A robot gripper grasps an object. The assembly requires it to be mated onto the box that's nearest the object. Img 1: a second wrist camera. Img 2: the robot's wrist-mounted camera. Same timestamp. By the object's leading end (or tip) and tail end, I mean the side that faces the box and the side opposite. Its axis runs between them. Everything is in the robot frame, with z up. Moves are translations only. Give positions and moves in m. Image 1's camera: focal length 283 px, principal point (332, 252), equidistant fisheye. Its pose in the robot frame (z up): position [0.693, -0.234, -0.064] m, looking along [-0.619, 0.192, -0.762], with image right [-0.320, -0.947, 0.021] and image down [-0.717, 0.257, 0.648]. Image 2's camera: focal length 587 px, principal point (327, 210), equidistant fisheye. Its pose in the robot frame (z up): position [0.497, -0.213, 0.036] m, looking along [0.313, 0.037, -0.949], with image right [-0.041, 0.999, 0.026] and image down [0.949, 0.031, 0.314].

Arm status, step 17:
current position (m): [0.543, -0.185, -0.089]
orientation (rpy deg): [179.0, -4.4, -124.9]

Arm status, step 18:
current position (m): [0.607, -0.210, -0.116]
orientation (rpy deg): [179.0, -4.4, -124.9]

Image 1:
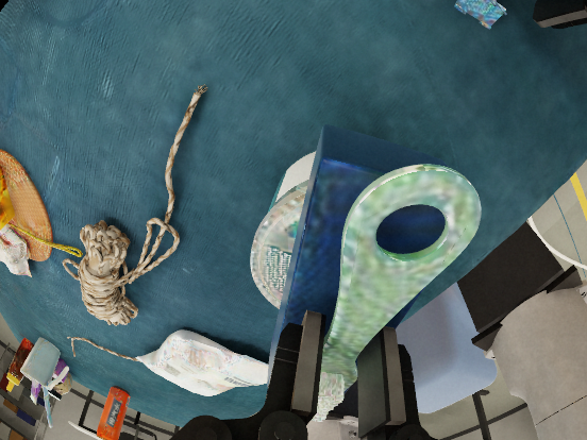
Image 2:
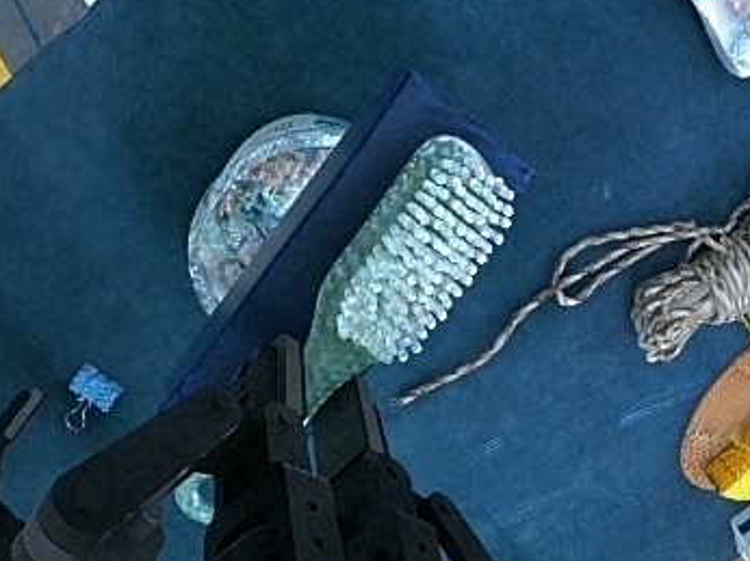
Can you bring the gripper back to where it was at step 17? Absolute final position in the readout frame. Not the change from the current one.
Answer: [0.543, -0.185, -0.089]

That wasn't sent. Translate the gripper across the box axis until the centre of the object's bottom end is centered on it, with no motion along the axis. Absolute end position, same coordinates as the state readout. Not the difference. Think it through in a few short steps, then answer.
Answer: Now at [0.607, -0.210, -0.116]
Move by [-0.011, 0.002, 0.000]
x: 0.607 - 0.011 = 0.596
y: -0.210 + 0.002 = -0.208
z: -0.116 + 0.000 = -0.116
Answer: [0.596, -0.208, -0.116]
